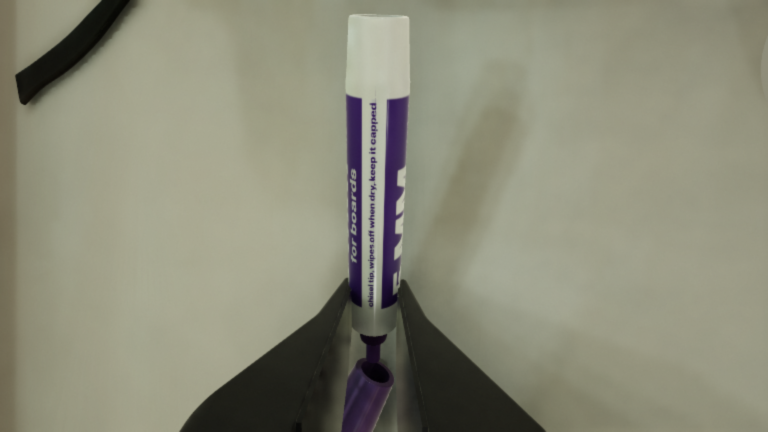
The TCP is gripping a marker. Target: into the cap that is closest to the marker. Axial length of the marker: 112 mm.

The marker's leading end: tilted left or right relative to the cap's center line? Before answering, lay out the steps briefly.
Leading end at [373, 362]
50 mm back along its center line: [375, 240]
If it were straight, that would be at [435, 240]
The difference has a component of 50.6 px left
At about 3.16 px/mm, that's 50.6 / 3.16 = 16.0 mm
Its rear end leans asin(16.0 / 50) = 19° that way, so its leading end points right
=> Right
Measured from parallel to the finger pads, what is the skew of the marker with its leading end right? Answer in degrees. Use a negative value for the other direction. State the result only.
0
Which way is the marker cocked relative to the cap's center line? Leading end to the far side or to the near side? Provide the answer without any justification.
Far side
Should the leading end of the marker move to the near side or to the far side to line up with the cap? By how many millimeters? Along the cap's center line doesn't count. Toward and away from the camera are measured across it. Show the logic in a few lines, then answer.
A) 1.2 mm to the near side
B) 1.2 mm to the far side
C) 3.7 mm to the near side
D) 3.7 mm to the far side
Leading end at [373, 362], cap at [375, 371]
Gap along the axis ≈ 3.5 mm
Pushed straight in, it lands at [369, 370]
Its miss has a component of 1.8 px to the near side
Scale that way ≈ 1.54 px/mm
Offset = 1.8 / 1.54 = 1.2 mm
=> B
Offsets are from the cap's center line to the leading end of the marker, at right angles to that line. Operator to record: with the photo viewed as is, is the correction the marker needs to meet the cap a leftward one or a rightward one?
Rightward
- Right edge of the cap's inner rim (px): [389, 379]
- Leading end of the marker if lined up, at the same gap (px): [379, 363]
